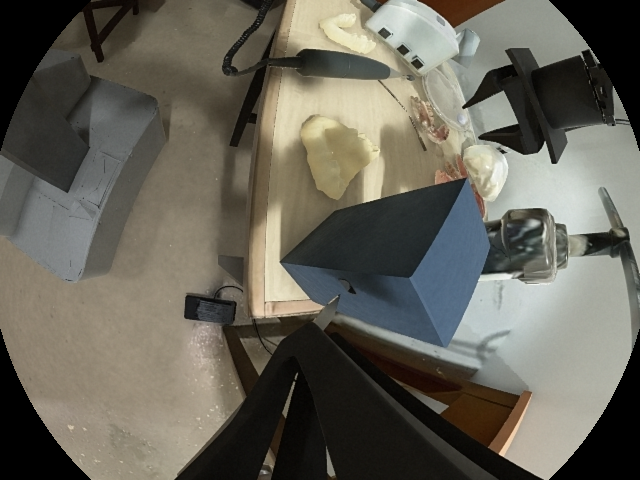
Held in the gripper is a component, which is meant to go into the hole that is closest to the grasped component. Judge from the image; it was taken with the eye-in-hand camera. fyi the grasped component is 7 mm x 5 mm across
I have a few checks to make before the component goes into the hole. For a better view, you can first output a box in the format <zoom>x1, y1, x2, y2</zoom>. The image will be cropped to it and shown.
<zoom>300, 250, 400, 350</zoom>
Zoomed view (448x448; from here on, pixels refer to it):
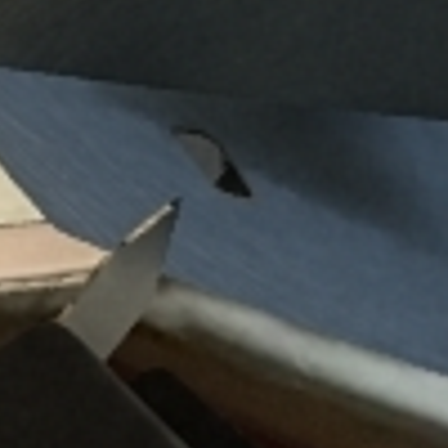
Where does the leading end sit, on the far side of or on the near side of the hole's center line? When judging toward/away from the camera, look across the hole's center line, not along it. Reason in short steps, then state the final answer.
Leading end at [180, 199], hole at [215, 165]
Gap along the axis ≈ 6.4 mm
Pushed straight in, it lands at [227, 145]
Its miss has a component of 23.4 px to the near side
Scale that way ≈ 4.04 px/mm
Offset = 23.4 / 4.04 = 5.8 mm
Final answer: Near side
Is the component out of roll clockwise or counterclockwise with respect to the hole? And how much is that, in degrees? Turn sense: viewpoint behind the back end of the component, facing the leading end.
2° clockwise
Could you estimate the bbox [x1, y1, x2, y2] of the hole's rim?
[172, 131, 257, 200]
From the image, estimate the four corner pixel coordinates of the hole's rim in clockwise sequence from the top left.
[172, 131], [211, 138], [257, 200], [218, 190]
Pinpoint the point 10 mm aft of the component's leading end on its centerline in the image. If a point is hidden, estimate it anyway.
[111, 295]
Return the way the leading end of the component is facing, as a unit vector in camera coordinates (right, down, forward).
[0.57, -0.68, 0.45]
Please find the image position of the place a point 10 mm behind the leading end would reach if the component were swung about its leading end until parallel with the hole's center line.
[100, 287]
